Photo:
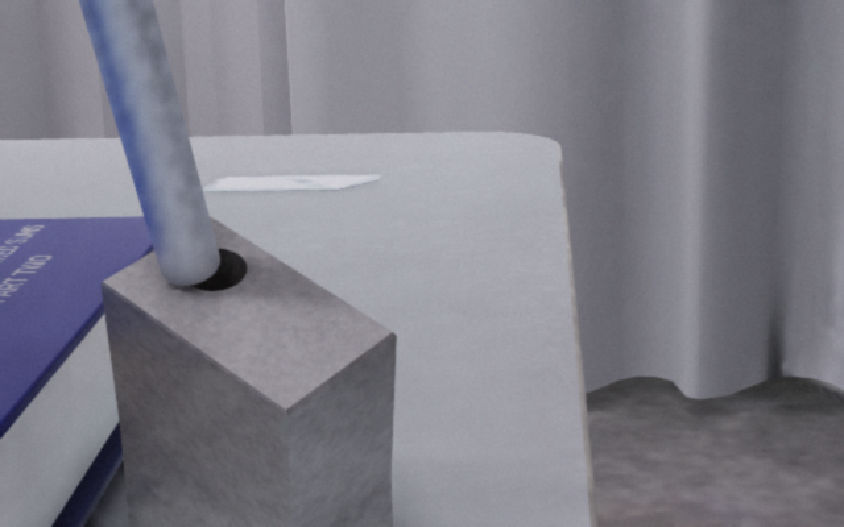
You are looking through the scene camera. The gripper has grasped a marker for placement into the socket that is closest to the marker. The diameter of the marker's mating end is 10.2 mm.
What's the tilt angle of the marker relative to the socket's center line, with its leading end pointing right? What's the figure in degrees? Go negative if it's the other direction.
8

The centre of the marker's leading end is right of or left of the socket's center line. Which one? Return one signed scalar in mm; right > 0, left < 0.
-4

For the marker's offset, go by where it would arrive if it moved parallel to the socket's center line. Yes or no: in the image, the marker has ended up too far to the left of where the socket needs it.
Yes

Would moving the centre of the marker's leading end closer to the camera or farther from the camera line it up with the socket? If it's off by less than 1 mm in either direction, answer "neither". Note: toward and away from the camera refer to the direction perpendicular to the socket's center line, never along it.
neither

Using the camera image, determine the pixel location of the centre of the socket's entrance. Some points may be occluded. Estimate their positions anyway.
(214, 269)

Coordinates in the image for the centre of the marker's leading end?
(191, 267)

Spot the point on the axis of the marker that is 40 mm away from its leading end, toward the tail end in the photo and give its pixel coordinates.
(135, 71)

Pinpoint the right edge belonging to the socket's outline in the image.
(247, 267)

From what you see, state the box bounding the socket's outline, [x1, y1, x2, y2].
[180, 248, 247, 291]

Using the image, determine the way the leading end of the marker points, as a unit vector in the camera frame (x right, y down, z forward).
[0.11, 0.74, 0.66]

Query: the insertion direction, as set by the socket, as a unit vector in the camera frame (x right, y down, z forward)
[-0.04, 0.77, 0.64]

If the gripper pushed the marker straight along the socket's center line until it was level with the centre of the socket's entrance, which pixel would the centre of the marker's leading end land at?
(191, 272)

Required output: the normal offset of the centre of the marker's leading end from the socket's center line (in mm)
4 mm
